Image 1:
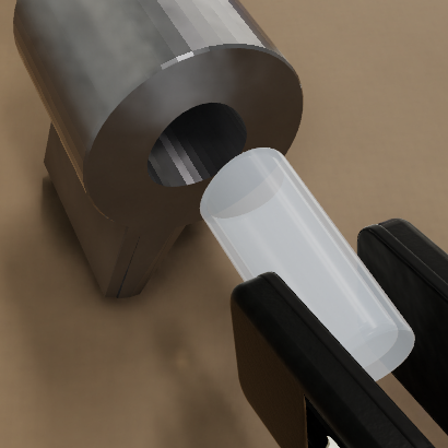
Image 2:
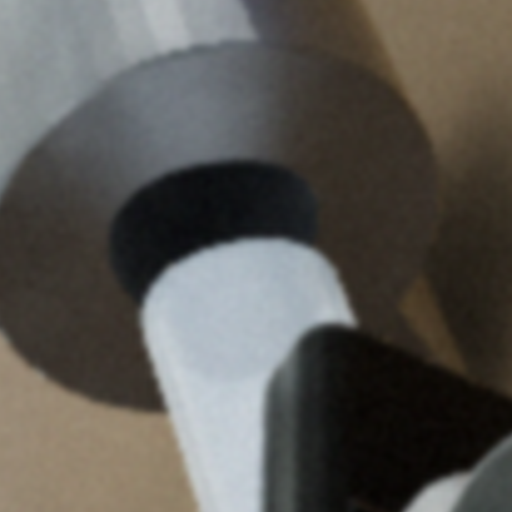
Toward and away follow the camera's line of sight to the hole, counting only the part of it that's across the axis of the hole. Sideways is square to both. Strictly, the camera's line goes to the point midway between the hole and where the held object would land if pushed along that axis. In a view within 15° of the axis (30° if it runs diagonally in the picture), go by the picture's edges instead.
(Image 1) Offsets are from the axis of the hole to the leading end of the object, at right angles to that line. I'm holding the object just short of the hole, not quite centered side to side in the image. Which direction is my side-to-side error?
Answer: Rightward.
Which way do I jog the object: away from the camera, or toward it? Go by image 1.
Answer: away
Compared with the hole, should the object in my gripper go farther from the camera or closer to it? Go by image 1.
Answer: It should go farther from the camera.
